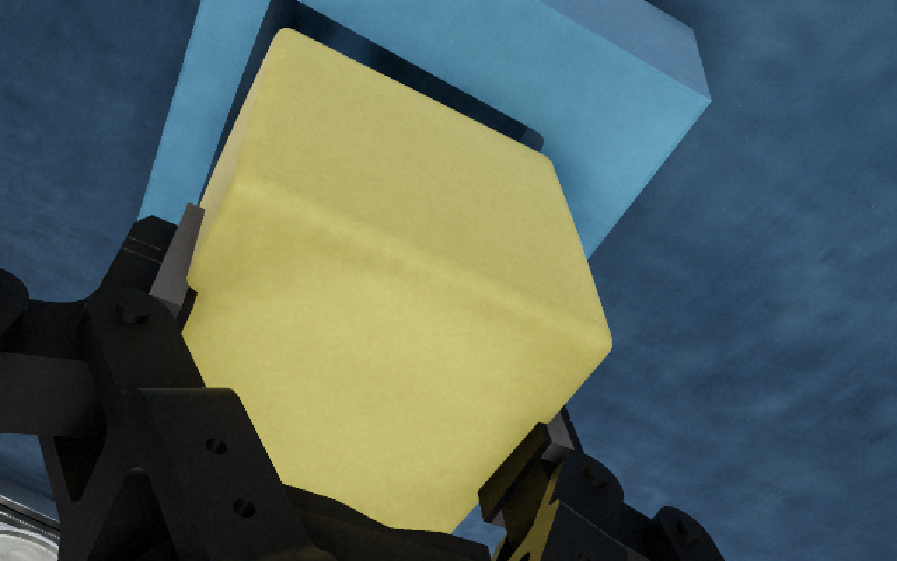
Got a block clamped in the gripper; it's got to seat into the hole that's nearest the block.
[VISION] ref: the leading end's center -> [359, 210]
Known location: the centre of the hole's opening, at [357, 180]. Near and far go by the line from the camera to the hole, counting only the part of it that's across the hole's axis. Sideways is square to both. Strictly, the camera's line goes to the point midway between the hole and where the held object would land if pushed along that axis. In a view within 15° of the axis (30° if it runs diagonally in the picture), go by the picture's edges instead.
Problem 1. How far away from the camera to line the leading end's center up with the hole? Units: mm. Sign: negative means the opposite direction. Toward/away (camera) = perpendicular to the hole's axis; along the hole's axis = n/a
-1.2
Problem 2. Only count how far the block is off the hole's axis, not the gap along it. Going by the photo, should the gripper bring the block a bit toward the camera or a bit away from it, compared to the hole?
A bit toward the camera, 1.2 mm.
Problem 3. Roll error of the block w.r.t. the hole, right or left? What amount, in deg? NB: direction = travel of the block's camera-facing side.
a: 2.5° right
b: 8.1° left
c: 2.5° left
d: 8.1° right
a
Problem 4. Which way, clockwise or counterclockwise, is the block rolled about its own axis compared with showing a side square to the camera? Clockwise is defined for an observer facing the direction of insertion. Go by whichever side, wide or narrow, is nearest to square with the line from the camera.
clockwise
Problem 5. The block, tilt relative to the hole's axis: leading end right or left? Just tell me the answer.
left
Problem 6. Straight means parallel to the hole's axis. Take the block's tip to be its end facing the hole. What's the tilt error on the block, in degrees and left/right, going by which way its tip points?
11.1° left
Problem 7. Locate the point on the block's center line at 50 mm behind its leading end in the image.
[348, 340]
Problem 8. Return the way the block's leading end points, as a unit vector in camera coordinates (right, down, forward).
[-0.05, -0.59, 0.81]
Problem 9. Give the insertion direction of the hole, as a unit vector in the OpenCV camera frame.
[0.16, -0.58, 0.80]
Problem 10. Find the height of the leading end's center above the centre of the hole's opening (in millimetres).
9.9 mm
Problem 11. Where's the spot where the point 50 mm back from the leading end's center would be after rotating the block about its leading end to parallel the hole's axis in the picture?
[295, 336]
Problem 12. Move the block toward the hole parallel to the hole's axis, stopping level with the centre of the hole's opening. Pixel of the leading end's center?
[369, 190]
